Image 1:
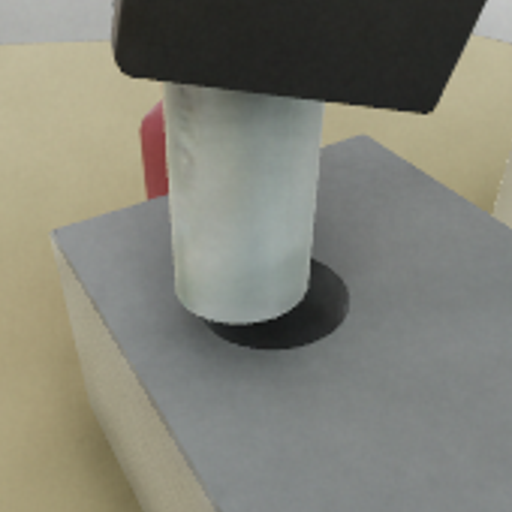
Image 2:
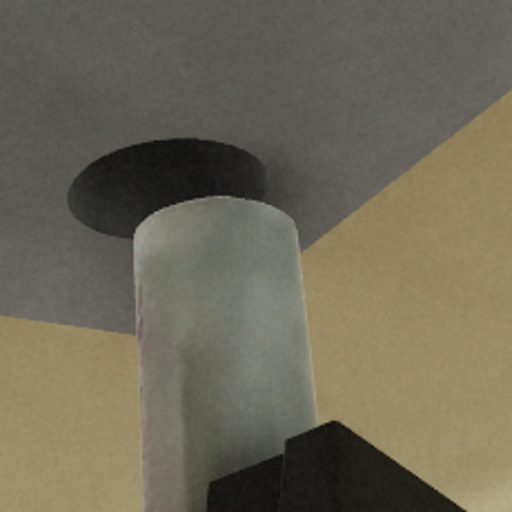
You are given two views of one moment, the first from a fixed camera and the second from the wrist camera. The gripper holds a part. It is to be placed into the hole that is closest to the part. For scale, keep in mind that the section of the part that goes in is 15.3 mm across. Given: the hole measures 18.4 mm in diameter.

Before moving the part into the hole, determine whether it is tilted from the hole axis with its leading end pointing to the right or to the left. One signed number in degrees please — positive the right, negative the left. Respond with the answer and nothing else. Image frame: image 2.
3
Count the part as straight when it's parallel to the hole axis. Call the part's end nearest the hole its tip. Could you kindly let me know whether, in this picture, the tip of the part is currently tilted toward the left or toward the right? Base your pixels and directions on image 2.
The tip is tilted toward the right.
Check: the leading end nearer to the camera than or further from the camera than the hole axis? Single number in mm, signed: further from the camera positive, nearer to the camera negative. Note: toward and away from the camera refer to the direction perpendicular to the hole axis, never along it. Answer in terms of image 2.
2.0
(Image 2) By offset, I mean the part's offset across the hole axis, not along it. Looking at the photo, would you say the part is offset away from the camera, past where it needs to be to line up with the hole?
Yes
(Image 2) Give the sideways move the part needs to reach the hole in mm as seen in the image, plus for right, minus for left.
-3.8 mm
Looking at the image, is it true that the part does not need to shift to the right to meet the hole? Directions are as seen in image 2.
Yes
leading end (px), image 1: (241, 293)
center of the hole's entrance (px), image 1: (271, 296)
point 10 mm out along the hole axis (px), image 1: (272, 225)
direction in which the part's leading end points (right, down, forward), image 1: [0.07, 0.76, 0.65]
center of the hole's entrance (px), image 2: (169, 192)
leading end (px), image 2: (215, 222)
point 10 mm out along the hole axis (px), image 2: (178, 289)
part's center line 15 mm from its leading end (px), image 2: (223, 373)
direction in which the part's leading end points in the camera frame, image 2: [-0.13, -0.84, 0.53]
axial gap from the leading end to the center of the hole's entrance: 2.6 mm
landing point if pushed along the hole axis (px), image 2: (212, 198)
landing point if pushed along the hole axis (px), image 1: (241, 310)
